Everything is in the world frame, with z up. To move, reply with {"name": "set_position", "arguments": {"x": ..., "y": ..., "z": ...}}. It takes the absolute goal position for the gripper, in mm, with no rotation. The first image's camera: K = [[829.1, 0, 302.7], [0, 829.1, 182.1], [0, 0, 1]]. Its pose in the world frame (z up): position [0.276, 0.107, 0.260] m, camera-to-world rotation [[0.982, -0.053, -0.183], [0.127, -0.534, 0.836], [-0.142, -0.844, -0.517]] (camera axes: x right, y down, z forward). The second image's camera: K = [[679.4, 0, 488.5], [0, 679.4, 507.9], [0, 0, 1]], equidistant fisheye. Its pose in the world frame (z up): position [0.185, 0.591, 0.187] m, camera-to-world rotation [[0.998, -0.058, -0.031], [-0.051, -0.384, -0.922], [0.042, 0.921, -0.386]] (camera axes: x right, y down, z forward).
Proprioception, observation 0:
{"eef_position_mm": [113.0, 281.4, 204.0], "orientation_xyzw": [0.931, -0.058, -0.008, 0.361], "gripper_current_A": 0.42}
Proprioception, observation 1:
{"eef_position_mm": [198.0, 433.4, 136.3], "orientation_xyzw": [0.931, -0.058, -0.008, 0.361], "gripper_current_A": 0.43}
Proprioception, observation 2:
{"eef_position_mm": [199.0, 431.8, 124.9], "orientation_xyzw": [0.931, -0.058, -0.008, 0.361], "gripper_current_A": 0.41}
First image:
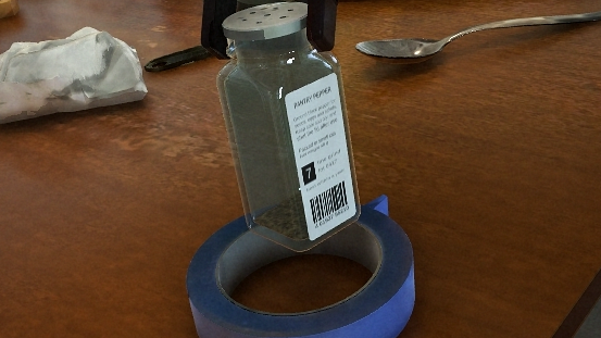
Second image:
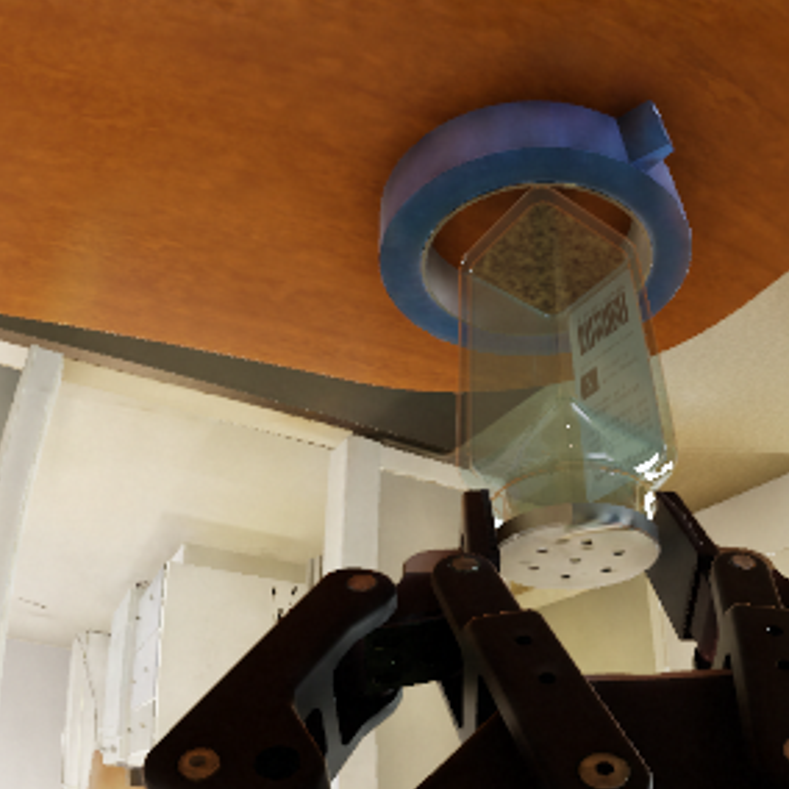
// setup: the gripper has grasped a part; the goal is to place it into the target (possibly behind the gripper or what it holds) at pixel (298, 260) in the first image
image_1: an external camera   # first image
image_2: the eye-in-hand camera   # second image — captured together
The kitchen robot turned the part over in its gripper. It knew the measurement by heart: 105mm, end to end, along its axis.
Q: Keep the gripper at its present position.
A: {"name": "set_position", "arguments": {"x": 199.0, "y": 431.8, "z": 124.9}}
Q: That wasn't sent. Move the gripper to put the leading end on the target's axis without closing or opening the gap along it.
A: {"name": "set_position", "arguments": {"x": 196.8, "y": 414.3, "z": 124.9}}
